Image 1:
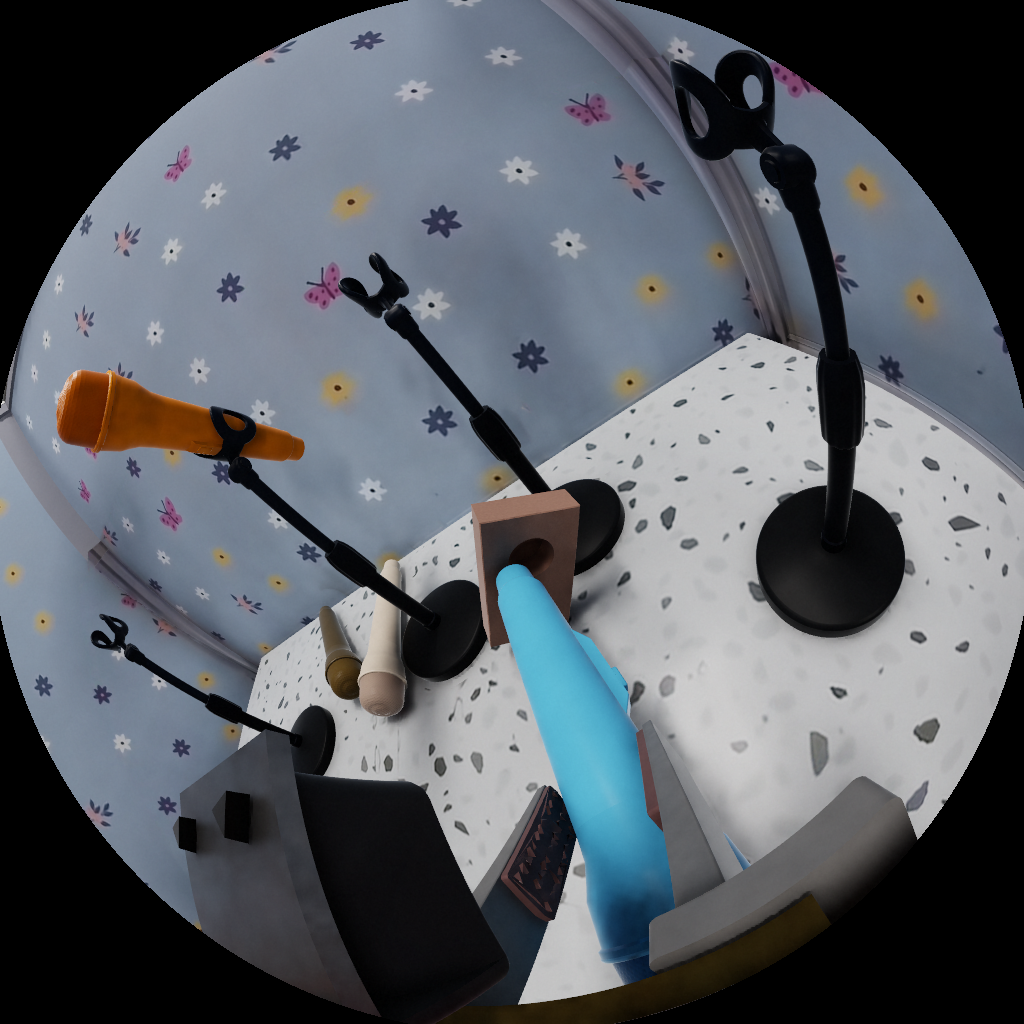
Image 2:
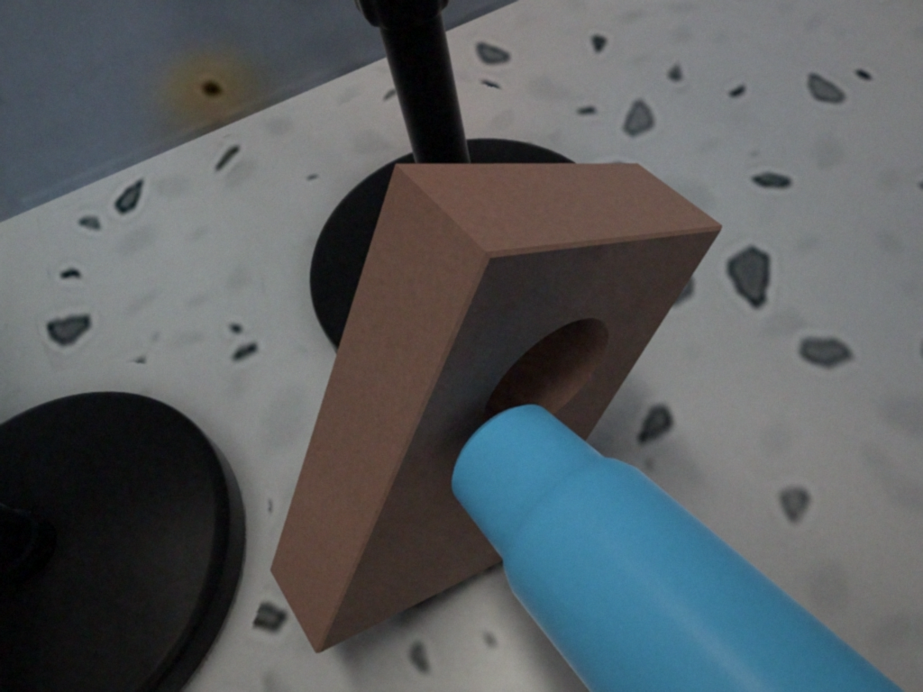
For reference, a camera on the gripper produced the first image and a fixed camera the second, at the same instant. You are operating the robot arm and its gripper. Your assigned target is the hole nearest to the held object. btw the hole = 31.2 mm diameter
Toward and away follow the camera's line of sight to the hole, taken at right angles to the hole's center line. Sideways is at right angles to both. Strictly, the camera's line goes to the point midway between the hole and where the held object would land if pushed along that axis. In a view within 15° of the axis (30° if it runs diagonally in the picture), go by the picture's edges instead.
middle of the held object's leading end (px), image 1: (513, 578)
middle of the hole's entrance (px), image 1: (531, 558)
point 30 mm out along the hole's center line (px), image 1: (548, 588)
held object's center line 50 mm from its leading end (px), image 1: (536, 627)
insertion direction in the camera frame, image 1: [-0.29, -0.47, 0.83]
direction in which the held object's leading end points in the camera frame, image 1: [-0.24, -0.35, 0.90]
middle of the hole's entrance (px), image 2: (547, 381)
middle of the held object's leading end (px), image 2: (497, 450)
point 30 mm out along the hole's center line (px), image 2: (657, 496)
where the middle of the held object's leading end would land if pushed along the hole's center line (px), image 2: (478, 427)
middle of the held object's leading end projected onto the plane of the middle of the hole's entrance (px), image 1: (510, 573)
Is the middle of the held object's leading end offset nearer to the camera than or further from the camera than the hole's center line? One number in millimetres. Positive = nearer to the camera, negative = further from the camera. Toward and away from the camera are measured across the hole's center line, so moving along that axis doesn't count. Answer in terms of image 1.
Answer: -2.5
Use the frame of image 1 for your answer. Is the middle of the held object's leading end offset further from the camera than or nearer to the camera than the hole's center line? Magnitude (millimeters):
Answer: further, 2.5 mm
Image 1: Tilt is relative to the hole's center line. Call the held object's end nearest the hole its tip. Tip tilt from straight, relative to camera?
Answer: 8.6° away from the camera.
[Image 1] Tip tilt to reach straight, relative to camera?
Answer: 8.6° toward the camera.
